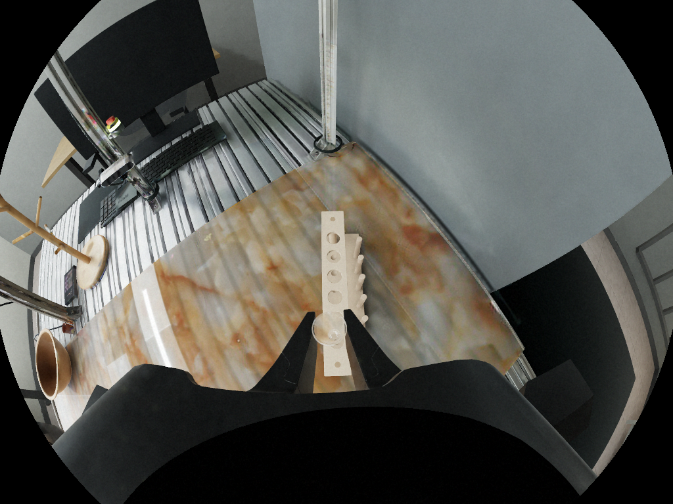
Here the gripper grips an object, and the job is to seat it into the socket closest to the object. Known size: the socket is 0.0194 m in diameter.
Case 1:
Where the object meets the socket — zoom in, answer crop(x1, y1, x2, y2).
crop(280, 290, 380, 390)
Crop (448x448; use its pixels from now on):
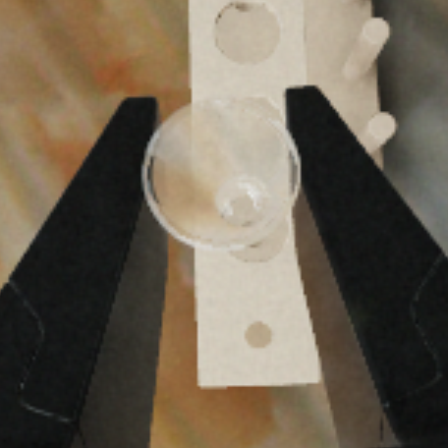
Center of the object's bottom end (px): (243, 201)
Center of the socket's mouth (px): (254, 227)
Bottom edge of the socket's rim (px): (254, 262)
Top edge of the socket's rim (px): (254, 193)
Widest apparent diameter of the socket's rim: 70 px
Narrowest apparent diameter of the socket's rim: 68 px
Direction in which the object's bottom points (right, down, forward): [0.00, 0.36, 0.93]
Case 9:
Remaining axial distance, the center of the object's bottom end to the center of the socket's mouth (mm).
Unclear when looking along the axis: about 11 to 42 mm. A look from the side would settle it.
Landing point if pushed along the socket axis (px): (243, 205)
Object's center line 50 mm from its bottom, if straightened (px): (242, 189)
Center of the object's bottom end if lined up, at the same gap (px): (255, 225)
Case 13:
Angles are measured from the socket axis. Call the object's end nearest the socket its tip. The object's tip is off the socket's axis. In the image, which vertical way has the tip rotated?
Up
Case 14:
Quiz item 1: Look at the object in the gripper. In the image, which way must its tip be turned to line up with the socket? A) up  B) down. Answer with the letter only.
B
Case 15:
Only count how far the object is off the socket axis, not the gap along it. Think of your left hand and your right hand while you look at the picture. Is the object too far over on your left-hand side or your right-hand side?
It's too far over on the left-hand side.
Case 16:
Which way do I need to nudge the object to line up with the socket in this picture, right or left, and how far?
Right, 3.2 mm
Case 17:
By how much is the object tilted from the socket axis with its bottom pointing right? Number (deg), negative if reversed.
+0.6
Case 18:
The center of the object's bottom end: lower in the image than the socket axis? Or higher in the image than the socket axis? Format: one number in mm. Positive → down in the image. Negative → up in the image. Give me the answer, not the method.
-6.4
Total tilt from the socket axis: 2.1°
